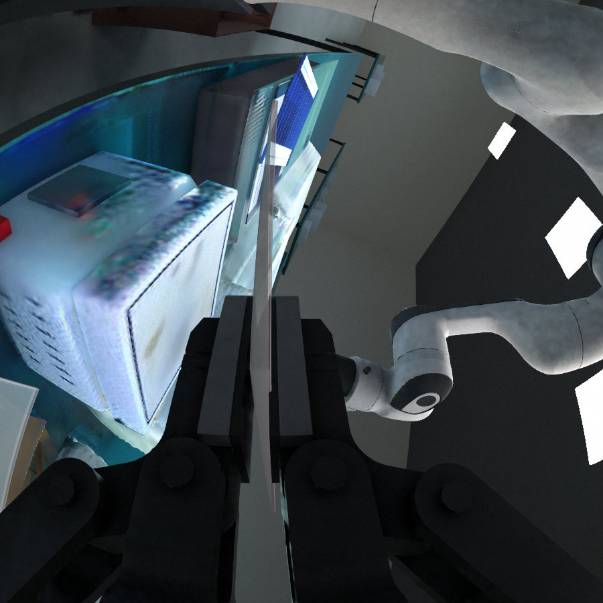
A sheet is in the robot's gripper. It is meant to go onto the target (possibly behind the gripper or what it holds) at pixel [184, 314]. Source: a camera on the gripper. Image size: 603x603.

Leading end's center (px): [265, 343]
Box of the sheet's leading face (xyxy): [249, 100, 272, 513]
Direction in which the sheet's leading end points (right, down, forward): [-0.99, 0.00, -0.12]

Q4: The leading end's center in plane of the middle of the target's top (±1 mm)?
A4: No
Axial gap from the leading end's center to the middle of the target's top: 56.6 mm
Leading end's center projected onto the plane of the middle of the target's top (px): [178, 307]

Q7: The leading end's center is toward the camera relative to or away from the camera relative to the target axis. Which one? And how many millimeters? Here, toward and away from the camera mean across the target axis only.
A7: Hard to tell from this view: somewhere between 19.0 mm toward and 9.0 mm toward. A closer look or another angle would help.

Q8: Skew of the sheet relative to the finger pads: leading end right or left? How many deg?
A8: Can't tell exactly from this view: probably between 106.0° left and 60.0° left. I'd look again from closer, or from another side.

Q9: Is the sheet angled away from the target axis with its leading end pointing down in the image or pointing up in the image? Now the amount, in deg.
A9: Down, 21.7°

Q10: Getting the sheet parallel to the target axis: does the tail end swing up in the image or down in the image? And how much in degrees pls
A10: Down, 21.7°

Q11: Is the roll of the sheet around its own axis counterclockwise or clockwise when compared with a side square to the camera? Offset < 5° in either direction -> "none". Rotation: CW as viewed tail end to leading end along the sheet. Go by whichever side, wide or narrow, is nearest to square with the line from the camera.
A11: Clockwise

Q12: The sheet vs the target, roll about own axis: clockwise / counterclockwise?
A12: Counterclockwise

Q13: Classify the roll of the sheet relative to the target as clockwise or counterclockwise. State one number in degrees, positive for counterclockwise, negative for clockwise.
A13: 5.6
